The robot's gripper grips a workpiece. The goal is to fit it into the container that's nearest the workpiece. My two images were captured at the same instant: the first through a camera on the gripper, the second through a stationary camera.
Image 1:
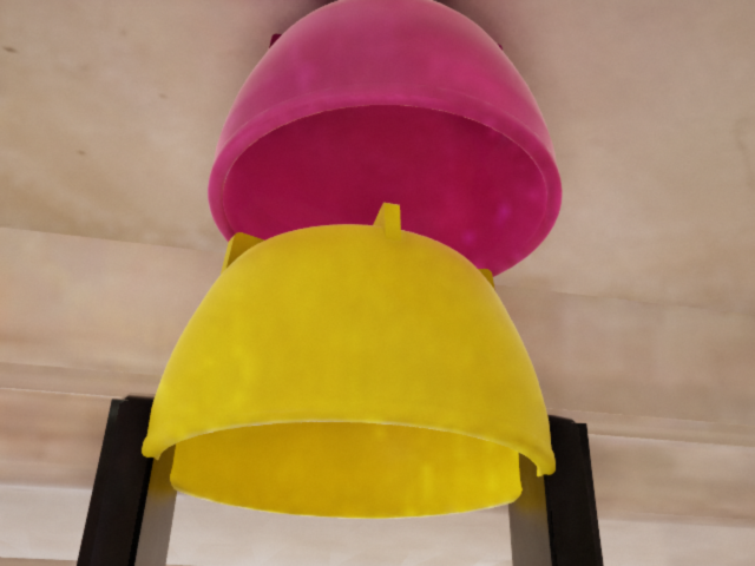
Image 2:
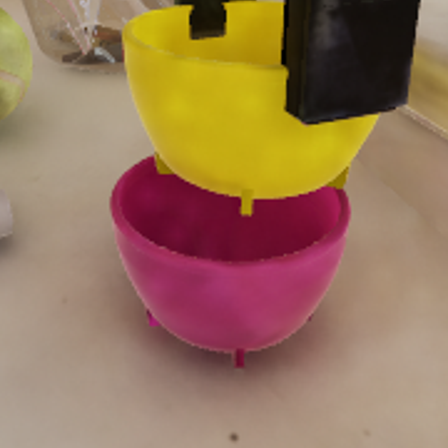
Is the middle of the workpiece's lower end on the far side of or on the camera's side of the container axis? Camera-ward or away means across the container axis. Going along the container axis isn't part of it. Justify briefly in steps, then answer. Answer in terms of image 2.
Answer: Image 2: leading end at (249, 165), container at (226, 192)
Image 1: leading end at (356, 273), container at (384, 218)
Let g be the gap along the axis, d the offset away from image 2's camera, and s the offset to the right in image 2
s ≈ 5.3 mm
In image 2 it looks 6.4 mm out along the axis: 0.86 g + 0.51 d - 0.01 s = 6.4
In image 1 it looks -4.6 mm across the axis (right is positive): 0.86 d - 0.51 s = -4.6
Solving: g = 8.8 mm, d = -2.2 mm
=> camera's side
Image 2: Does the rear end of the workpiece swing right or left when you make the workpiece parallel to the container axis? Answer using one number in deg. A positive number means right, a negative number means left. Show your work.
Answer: Leading end at (249, 165)
30 mm back along its center line: (255, 45)
If it were straight, that would be at (251, 45)
The difference has a component of 3.6 px right
At about 4.56 px/mm, that's 3.6 / 4.56 = 0.8 mm
Its rear end leans asin(0.8 / 30) = 2° that way, so its leading end points left
=> -2
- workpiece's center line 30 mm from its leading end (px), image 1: (350, 450)
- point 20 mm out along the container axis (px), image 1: (383, 324)
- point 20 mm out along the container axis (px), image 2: (227, 118)
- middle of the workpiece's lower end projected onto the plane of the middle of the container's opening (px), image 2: (248, 197)
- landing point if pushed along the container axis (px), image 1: (357, 229)
